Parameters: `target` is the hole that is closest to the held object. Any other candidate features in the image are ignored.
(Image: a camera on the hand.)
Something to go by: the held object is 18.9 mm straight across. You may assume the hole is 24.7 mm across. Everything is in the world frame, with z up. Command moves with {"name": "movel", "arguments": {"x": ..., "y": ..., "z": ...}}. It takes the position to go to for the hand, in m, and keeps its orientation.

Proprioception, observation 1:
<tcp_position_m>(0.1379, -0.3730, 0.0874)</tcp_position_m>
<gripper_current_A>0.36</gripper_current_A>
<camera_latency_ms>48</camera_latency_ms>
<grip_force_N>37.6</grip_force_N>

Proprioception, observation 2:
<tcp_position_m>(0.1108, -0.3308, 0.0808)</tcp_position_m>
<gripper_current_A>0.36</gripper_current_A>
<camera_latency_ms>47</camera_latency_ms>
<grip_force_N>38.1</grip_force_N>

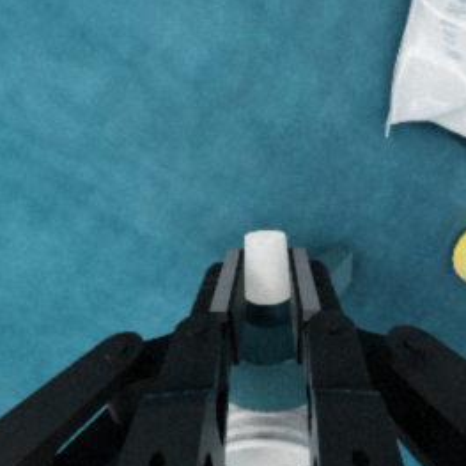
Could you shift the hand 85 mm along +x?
{"name": "movel", "arguments": {"x": 0.1958, "y": -0.3308, "z": 0.0808}}
